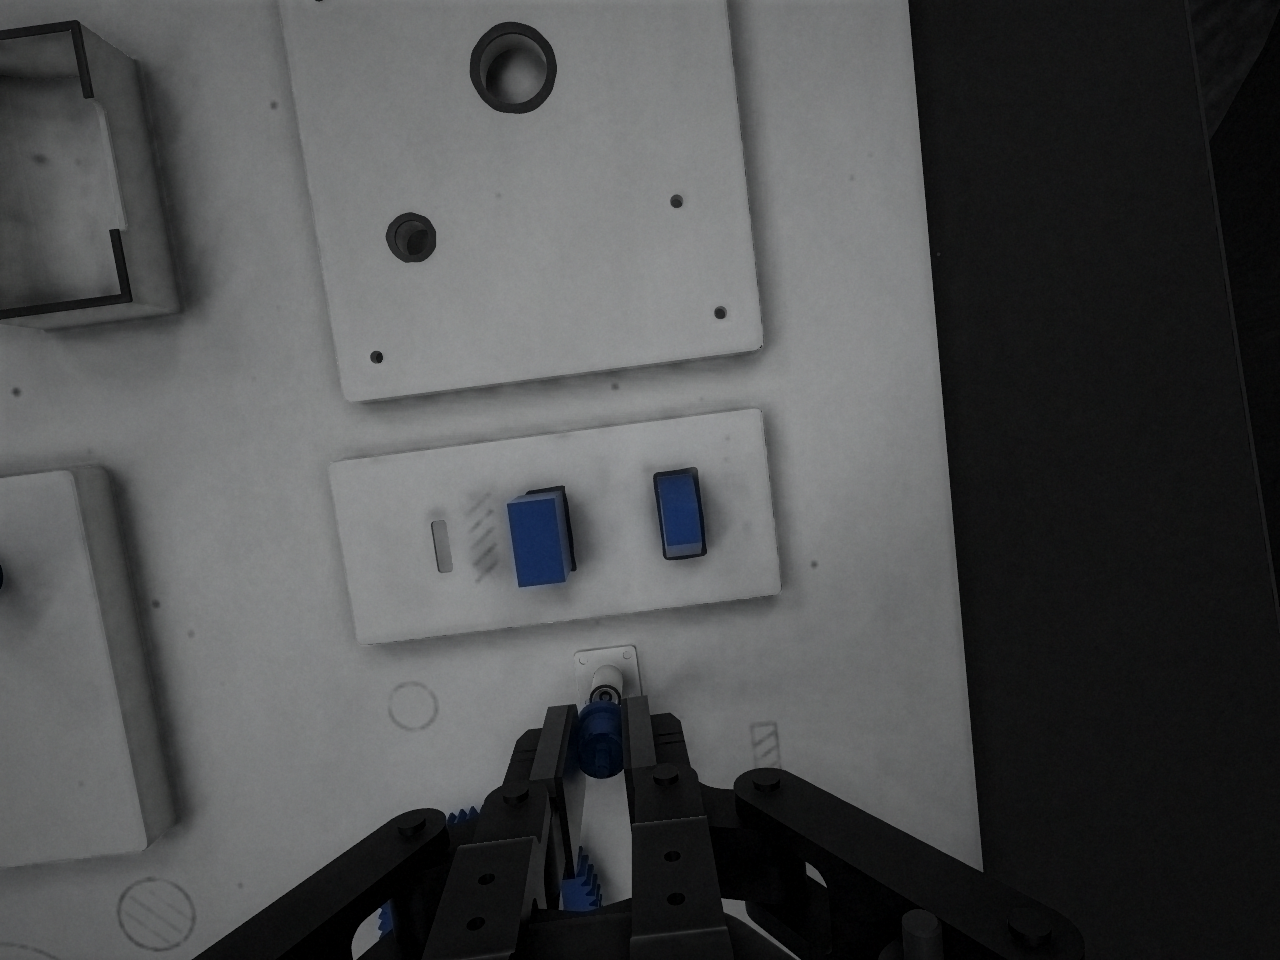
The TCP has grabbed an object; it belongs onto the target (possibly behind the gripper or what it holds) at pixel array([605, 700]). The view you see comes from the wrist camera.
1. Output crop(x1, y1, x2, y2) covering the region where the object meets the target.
crop(540, 660, 660, 780)
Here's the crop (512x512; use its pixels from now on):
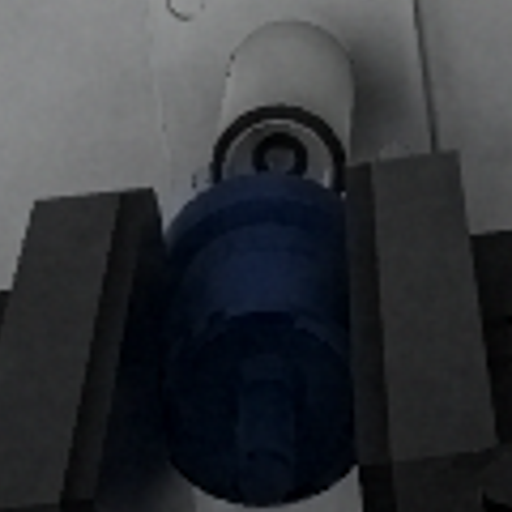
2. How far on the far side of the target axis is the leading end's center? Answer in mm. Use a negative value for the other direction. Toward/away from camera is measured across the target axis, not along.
4.5
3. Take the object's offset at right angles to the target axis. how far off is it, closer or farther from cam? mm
farther, 4.5 mm
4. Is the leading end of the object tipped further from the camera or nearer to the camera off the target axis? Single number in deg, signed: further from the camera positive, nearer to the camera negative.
-5
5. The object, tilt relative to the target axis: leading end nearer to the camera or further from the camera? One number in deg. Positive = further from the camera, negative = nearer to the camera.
-5
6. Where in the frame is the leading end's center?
x=267, y=273
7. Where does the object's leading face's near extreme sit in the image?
x=282, y=168
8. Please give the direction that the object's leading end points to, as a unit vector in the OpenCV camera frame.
[-0.04, -0.18, 0.98]
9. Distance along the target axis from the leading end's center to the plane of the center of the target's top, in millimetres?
4.2 mm
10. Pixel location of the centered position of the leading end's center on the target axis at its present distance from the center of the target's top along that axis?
x=274, y=202
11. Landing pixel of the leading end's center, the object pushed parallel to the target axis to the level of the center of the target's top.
x=271, y=243
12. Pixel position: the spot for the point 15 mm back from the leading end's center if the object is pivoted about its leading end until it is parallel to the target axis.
x=252, y=390
